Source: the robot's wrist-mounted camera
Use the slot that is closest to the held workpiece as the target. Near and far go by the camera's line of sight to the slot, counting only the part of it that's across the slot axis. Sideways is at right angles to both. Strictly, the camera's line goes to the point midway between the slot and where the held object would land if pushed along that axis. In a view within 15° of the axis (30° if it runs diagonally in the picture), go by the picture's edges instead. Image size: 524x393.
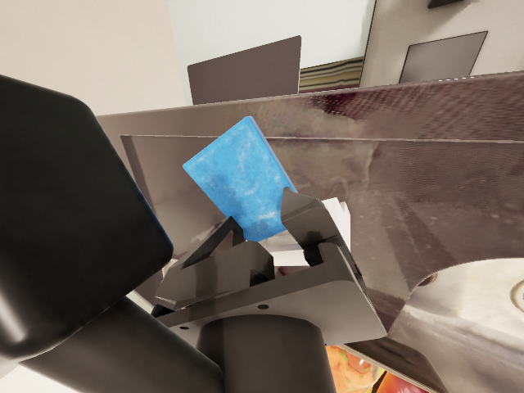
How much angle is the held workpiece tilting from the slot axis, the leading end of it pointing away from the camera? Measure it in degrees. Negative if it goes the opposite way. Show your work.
If it were straight, the held workpiece would be seen about 52° from end-on
It's seen about 56° from end-on
Its rear end leans 56 - 52 = 4° away from the camera, so its leading end points towards the camera
Answer: -4

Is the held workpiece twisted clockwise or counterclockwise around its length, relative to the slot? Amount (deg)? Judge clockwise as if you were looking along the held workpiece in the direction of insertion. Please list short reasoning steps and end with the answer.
Across its leading end, its midline runs from (252, 239) to (309, 214)
Matched to the slot, that would run from (254, 232) to (310, 221)
So it's rolled about 18° counterclockwise
Answer: Counterclockwise, 18 degrees

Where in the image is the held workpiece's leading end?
(279, 227)

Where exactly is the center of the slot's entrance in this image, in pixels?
(284, 235)

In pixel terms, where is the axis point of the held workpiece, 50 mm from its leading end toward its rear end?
(253, 193)

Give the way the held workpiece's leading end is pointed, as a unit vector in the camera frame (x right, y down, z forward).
[0.54, 0.76, 0.36]

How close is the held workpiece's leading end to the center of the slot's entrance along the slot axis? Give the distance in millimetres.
15.7 mm

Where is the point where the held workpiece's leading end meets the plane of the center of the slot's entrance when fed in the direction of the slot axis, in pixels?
(285, 236)
